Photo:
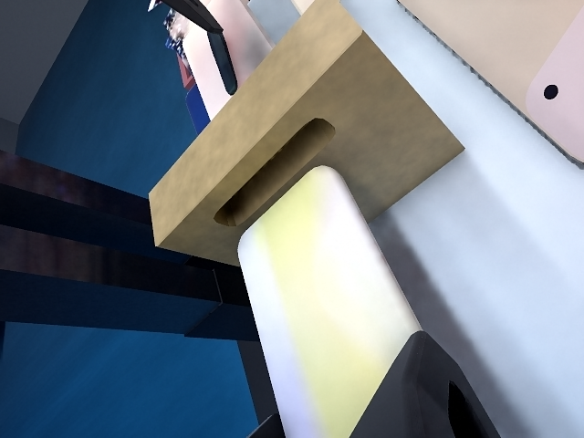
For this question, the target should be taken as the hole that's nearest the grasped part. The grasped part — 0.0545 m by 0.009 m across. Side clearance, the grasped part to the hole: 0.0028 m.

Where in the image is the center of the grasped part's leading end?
(280,203)
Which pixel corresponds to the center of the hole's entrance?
(271,178)
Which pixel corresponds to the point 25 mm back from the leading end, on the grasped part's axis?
(300,255)
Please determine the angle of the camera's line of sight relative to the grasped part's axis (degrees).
52
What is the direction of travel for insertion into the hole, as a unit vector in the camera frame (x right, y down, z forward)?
[-0.31, -0.76, 0.58]
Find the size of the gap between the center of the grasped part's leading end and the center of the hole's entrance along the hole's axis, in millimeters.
5
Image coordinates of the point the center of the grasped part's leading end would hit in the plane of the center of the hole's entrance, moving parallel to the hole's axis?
(277,194)
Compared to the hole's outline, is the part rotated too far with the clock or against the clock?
against
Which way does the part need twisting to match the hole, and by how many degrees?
Clockwise, 2°
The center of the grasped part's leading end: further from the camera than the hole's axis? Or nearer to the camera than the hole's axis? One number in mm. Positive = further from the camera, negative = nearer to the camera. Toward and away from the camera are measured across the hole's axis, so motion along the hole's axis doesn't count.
10
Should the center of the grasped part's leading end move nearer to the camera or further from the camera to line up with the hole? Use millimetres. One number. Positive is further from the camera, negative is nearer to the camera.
-10
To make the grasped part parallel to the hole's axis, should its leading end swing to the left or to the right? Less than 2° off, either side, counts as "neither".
neither
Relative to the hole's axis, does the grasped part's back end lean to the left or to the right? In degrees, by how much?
1° left
